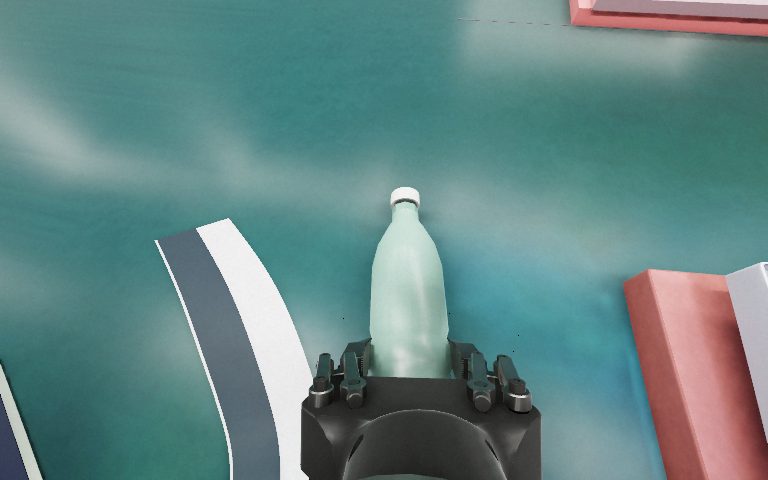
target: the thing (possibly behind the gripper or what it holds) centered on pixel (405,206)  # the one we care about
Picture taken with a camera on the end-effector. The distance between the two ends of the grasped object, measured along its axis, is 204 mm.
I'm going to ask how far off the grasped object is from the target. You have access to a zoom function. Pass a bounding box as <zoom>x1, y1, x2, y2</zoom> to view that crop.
<zoom>340, 150, 470, 280</zoom>
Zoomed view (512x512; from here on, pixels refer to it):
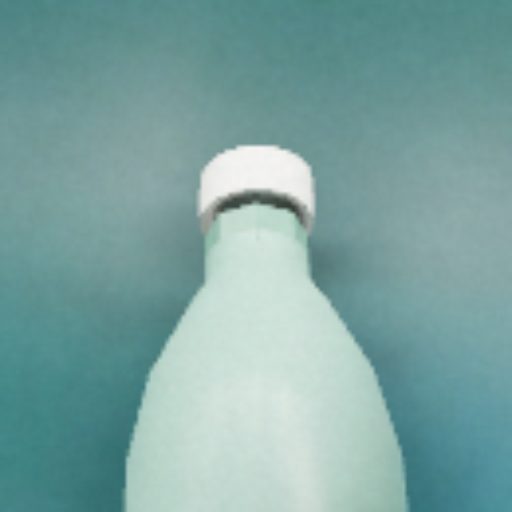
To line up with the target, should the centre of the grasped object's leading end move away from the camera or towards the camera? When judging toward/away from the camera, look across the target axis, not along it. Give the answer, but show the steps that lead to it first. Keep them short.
Leading end at [255, 235], target at [256, 223]
Gap along the axis ≈ 14.8 mm
Pushed straight in, it lands at [256, 187]
Its miss has a component of 35.8 px towards the camera
Scale that way ≈ 2.31 px/mm
Offset = 35.8 / 2.31 = 15.5 mm
Final answer: away
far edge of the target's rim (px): [256, 251]
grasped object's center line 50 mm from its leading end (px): [261, 412]
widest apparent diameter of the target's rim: 99 px
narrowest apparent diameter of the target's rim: 57 px
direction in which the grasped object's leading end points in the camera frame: [0.01, -0.85, 0.52]
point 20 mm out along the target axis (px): [256, 286]
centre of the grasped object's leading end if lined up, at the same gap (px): [256, 270]
